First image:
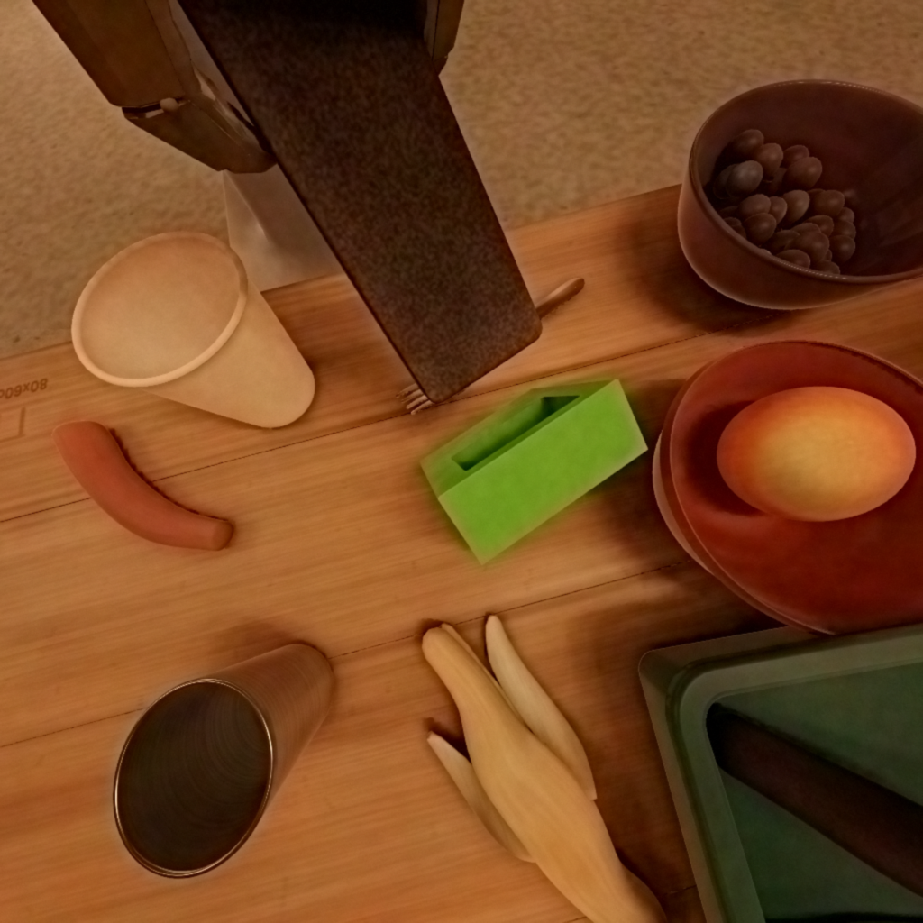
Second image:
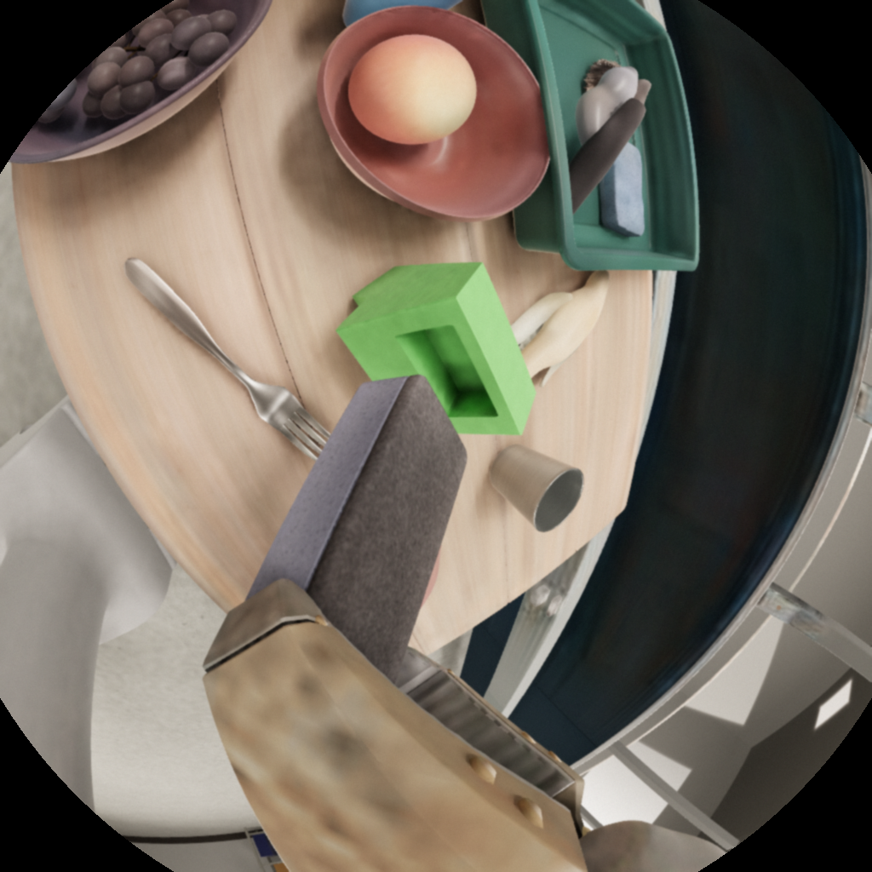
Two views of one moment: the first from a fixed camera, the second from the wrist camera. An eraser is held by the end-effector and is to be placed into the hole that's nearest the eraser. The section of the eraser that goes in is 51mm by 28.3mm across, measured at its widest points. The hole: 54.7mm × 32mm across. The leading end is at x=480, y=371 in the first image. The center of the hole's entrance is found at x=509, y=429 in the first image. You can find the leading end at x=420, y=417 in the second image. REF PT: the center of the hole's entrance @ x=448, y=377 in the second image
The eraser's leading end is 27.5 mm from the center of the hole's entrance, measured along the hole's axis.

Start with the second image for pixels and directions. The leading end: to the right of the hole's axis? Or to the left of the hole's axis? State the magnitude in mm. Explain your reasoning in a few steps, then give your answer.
Leading end at x=420, y=417, hole at x=448, y=377
Gap along the axis ≈ 27.5 mm
Pushed straight in, it lands at x=445, y=374
Its miss has a component of 4.0 px to the left
Scale that way ≈ 2.14 px/mm
Offset = 4.0 / 2.14 = 1.9 mm
=> 1.9 mm left
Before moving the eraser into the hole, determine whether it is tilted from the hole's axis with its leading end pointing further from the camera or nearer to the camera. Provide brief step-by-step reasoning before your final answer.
If it were straight, the eraser would be seen about 58° from end-on
It's seen about 53° from end-on
Its back end leans 58 - 53 = 5° nearer to the camera, so its leading end points further from the camera
=> further
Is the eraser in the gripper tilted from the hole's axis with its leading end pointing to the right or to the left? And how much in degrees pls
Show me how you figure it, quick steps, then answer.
Leading end at x=420, y=417
50 mm back along its center line: x=375, y=523
If it were straight, that would be at x=361, y=519
The difference has a component of 14.1 px to the right
At about 2.81 px/mm, that's 14.1 / 2.81 = 5.0 mm
Its back end leans asin(5.0 / 50) = 6° that way, so its leading end points to the left
=> 6° left
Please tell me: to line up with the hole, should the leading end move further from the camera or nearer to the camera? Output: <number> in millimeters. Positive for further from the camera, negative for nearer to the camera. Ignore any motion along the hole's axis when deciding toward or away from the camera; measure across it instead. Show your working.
The second image: leading end at x=420, y=417, hole at x=448, y=377
The first image: leading end at x=480, y=371, hole at x=509, y=429
Let g be the gap along the axis, d the offset away from the second image's camera, and s the offset to the right in the second image
s ≈ -1.9 mm
In the second image it looks 20.8 mm out along the axis: 0.76 g + 0.65 d = 20.8
In the first image it looks 1.2 mm across the axis (right is positive): -0.85 d - 0.53 s = 1.2
Solving: g = 27.6 mm, d = -0.2 mm
=> 0.2
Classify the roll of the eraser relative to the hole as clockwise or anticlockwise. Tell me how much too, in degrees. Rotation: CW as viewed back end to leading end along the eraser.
4° clockwise
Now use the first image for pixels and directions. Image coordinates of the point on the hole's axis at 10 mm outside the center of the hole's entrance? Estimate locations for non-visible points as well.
x=498, y=409
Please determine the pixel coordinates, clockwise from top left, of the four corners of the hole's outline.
x=450, y=457, x=543, y=396, x=581, y=394, x=465, y=471
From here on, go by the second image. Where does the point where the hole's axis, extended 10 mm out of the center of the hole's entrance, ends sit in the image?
x=440, y=391
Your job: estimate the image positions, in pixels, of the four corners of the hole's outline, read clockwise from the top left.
x=394, y=335, x=452, y=323, x=499, y=416, x=445, y=417
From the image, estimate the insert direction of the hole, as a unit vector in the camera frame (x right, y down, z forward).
[0.40, -0.76, 0.51]
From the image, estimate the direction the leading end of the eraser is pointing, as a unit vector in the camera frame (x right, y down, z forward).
[0.29, -0.77, 0.57]
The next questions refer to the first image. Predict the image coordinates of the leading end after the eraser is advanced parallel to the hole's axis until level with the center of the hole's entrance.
x=511, y=427
